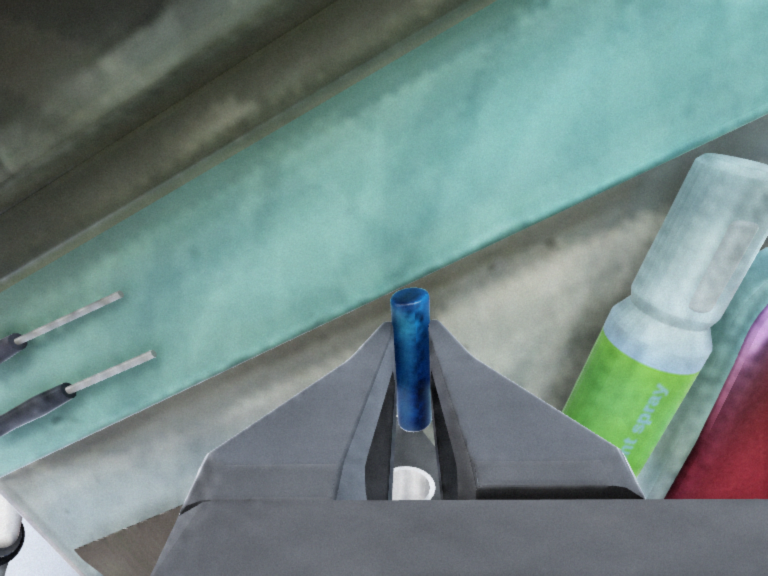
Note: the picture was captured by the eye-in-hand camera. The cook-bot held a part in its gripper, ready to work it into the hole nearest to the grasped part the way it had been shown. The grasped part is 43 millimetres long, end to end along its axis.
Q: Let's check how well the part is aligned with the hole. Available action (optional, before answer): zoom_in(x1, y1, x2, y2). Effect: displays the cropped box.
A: zoom_in(260, 230, 570, 540)
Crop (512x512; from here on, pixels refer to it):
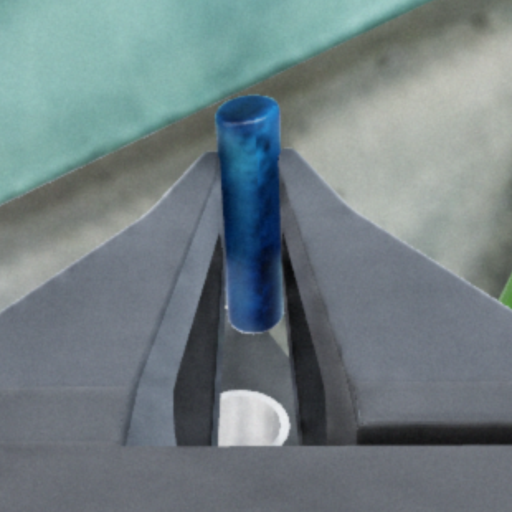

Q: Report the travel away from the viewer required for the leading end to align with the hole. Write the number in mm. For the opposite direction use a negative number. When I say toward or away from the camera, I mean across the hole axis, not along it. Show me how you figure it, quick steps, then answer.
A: Leading end at [256, 316], hole at [238, 424]
Gap along the axis ≈ 22.6 mm
Pushed straight in, it lands at [255, 415]
Its miss has a component of 9.9 px away from the viewer
Scale that way ≈ 3.83 px/mm
Offset = 9.9 / 3.83 = 2.6 mm
Final answer: -2.6

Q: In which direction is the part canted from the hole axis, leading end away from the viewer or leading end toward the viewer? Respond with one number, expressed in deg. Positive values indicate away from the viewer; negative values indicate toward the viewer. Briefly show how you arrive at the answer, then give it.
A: If it were straight, the part would be seen about 54° from end-on
It's seen about 49° from end-on
Its back end leans 54 - 49 = 5° toward the viewer, so its leading end points away from the viewer
Final answer: 5

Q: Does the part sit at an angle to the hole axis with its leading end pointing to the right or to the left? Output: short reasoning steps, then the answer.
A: Leading end at [256, 316]
30 mm back along its center line: [248, 175]
If it were straight, that would be at [258, 167]
The difference has a component of 9.4 px to the left
At about 5.96 px/mm, that's 9.4 / 5.96 = 1.6 mm
Its back end leans asin(1.6 / 30) = 3° that way, so its leading end points to the right
Final answer: Right

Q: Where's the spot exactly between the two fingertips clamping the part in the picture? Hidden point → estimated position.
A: [250, 180]

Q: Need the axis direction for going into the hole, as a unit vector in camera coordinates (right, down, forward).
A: [0.01, 0.94, 0.34]

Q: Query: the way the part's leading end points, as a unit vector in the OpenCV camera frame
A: [0.07, 0.90, 0.42]

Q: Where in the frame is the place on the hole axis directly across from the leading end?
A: [238, 325]
